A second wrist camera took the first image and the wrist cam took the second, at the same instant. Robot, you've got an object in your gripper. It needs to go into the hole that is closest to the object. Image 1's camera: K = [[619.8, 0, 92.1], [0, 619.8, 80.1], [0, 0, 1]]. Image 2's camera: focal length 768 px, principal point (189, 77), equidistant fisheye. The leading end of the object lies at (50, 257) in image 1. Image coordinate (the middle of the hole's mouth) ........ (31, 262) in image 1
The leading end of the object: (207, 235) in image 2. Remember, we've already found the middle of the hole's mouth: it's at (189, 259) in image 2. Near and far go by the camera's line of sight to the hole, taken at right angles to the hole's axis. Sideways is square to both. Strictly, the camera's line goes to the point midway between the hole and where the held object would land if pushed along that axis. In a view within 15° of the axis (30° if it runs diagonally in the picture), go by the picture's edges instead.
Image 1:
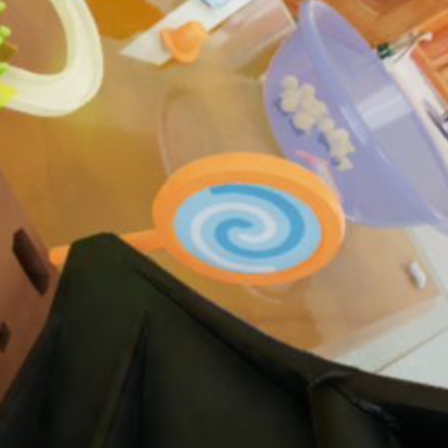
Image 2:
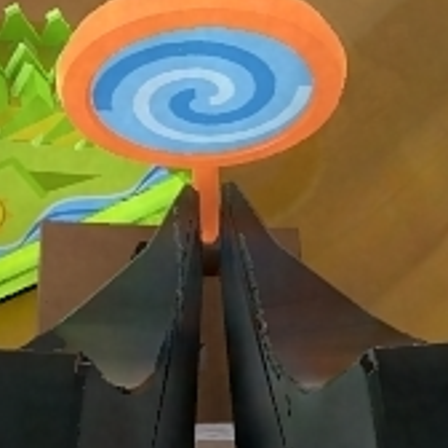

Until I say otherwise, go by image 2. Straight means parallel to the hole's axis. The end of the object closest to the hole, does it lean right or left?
It leans right.

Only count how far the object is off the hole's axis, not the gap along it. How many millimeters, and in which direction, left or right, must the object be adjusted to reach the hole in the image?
0.9 mm, left

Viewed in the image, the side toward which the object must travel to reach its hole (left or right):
Left

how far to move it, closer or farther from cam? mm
closer, 5.6 mm

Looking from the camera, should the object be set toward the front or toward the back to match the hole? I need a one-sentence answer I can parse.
It should be set toward the front.
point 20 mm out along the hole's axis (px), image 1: (102, 266)
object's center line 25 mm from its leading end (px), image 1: (133, 242)
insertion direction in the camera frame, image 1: [-0.92, 0.07, 0.40]
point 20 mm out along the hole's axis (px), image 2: (207, 225)
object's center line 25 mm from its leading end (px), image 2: (205, 178)
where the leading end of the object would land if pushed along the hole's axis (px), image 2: (205, 239)
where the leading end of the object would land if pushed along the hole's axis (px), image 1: (41, 256)

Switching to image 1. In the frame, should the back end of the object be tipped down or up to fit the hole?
down
